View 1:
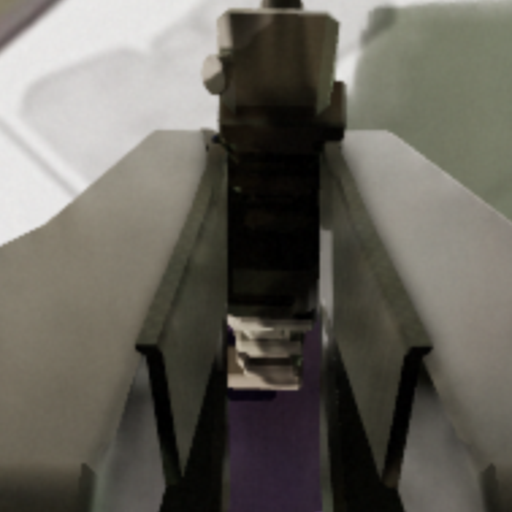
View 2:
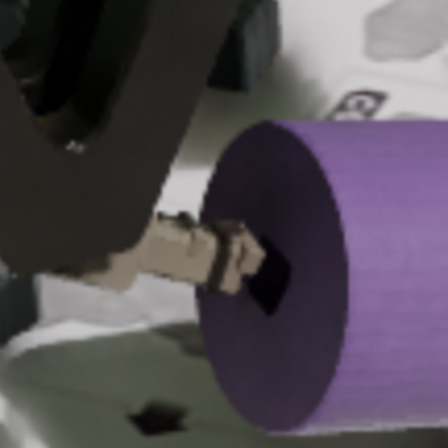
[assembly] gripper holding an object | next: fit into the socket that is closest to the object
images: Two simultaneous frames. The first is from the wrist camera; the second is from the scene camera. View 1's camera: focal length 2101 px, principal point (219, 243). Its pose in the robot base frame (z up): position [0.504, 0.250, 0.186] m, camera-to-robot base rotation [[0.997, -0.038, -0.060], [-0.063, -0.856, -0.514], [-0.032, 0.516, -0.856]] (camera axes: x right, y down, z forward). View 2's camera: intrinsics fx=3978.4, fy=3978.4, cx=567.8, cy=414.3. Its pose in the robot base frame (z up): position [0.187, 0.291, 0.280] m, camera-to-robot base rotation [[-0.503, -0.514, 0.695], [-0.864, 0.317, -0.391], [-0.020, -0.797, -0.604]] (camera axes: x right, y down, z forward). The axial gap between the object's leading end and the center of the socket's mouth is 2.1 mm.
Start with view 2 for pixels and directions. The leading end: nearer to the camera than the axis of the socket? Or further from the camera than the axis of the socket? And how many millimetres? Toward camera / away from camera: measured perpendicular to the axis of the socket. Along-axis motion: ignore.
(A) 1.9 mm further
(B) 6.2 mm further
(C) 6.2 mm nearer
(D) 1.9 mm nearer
A
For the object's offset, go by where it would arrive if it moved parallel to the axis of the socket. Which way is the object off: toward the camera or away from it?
Away from the camera, 1.9 mm.
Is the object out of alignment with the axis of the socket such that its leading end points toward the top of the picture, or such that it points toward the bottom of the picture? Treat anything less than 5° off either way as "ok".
Down
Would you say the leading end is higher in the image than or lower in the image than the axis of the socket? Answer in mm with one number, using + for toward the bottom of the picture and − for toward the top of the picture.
-1.6
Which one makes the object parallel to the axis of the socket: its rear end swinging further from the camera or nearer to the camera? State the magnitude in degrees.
4° further
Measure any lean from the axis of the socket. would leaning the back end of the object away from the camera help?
yes
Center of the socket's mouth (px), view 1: (235, 365)
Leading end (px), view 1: (264, 353)
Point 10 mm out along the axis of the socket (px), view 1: (227, 288)
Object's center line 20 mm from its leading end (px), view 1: (266, 238)
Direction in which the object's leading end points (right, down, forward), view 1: [0.01, 0.46, 0.89]
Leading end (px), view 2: (241, 263)
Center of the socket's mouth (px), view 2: (269, 278)
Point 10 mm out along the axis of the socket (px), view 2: (183, 281)
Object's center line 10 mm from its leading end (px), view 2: (160, 244)
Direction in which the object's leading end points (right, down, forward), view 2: [0.78, 0.18, 0.60]
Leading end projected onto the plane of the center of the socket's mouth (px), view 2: (259, 263)
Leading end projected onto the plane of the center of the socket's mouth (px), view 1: (265, 368)
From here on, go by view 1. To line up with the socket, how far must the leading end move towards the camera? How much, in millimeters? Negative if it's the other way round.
-0.6
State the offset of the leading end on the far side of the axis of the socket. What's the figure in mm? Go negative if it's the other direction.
-0.6
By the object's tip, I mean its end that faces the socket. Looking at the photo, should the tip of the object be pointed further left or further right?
It should be pointed further right.
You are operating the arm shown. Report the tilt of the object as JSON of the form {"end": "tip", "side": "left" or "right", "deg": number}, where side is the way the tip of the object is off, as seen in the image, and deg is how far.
{"end": "tip", "side": "left", "deg": 2}
